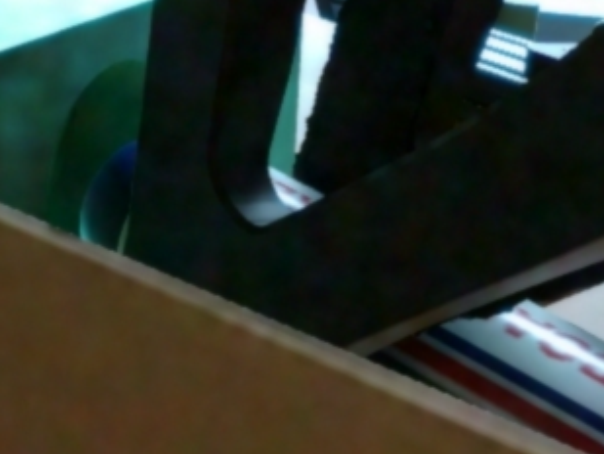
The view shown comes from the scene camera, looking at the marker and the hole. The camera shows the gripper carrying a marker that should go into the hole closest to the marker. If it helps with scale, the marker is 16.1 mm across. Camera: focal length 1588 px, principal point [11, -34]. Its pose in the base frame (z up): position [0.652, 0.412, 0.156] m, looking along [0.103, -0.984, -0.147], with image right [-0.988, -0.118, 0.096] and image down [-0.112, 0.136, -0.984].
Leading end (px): [125, 198]
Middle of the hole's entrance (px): [115, 165]
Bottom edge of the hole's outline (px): [83, 271]
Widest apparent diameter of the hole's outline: 218 px
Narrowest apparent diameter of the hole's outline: 121 px
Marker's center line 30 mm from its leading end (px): [396, 357]
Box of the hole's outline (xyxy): [46, 59, 177, 271]
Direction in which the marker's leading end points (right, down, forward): [-0.60, -0.27, 0.75]
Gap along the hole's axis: 1.5 mm
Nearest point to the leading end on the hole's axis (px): [129, 169]
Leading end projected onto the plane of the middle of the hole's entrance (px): [112, 193]

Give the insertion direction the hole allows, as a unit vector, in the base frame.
[0.83, -0.55, 0.00]

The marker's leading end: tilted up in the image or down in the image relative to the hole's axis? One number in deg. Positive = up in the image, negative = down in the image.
+9

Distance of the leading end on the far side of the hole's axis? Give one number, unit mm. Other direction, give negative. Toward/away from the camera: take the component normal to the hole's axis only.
+0.8

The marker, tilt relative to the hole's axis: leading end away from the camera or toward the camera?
Away

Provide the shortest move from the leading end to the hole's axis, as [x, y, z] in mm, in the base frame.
[0.0, 0.0, 2.5]
